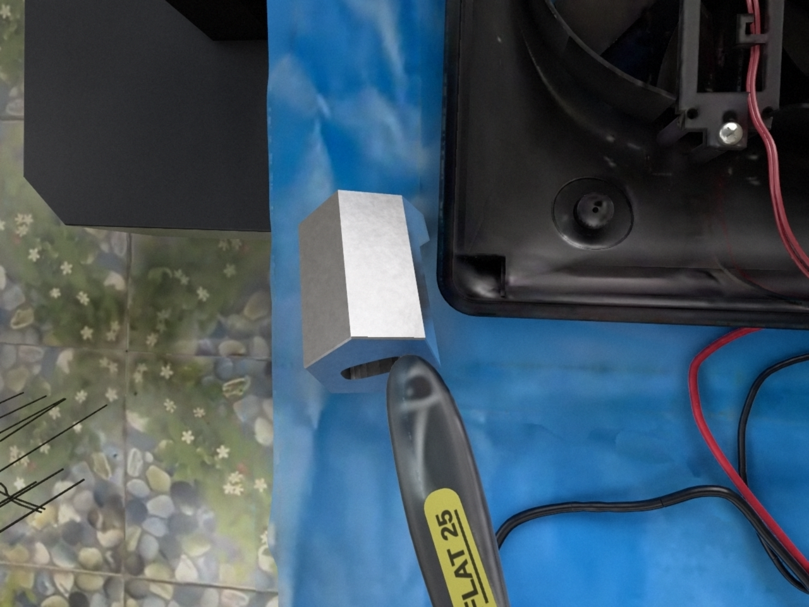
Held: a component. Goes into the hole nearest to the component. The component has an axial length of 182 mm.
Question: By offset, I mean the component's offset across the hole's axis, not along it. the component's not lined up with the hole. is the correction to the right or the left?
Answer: to the left

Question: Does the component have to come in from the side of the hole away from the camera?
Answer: No

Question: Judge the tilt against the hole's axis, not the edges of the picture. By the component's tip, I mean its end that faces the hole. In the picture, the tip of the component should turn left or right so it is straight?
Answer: right

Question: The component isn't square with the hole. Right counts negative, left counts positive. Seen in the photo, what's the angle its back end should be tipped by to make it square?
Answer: 6.0°

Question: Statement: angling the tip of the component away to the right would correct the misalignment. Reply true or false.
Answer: true
